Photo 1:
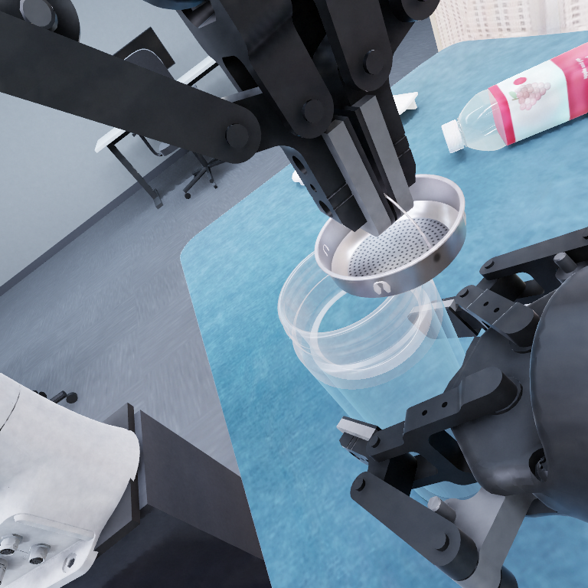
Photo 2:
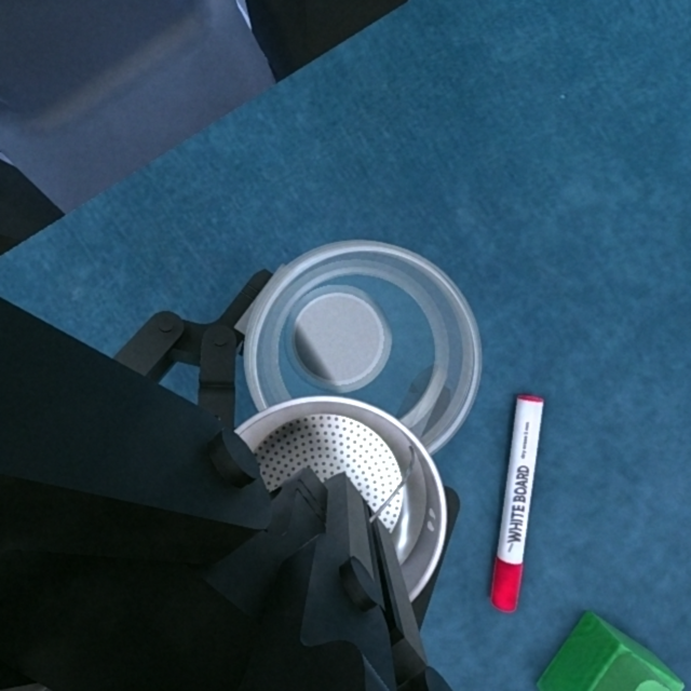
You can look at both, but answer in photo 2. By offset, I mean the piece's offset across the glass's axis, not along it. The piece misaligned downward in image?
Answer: Yes
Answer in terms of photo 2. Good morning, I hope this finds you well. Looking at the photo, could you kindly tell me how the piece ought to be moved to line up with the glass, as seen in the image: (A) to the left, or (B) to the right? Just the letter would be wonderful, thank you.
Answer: B
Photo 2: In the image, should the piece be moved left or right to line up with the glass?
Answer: Right
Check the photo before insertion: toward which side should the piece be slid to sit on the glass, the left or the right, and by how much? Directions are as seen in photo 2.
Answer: The right, 12 mm
